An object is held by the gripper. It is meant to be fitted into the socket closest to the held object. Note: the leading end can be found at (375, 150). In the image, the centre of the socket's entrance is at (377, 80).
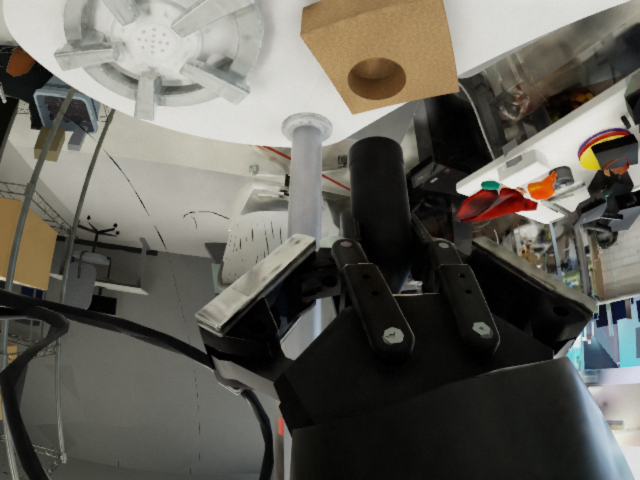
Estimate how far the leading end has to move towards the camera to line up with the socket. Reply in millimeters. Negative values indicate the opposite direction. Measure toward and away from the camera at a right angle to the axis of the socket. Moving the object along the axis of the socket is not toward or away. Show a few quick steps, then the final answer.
Leading end at (375, 150), socket at (377, 80)
Gap along the axis ≈ 34.5 mm
Pushed straight in, it lands at (370, 106)
Its miss has a component of 25.8 px further from the camera
Scale that way ≈ 1.1 px/mm
Offset = 25.8 / 1.1 = 23.5 mm
Answer: 23.5

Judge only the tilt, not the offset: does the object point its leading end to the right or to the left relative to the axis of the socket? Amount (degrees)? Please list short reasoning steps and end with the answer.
Leading end at (375, 150)
50 mm back along its center line: (381, 232)
If it were straight, that would be at (381, 232)
The difference has a component of 0.6 px to the right
At about 1.91 px/mm, that's 0.6 / 1.91 = 0.3 mm
Its tail end leans asin(0.3 / 50) = 0° that way
Answer: 0°
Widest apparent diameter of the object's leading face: 54 px
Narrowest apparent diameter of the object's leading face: 30 px
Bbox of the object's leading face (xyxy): [348, 134, 401, 164]
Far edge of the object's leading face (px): (376, 164)
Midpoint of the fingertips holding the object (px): (377, 226)
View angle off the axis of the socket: 44°
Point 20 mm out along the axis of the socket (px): (380, 104)
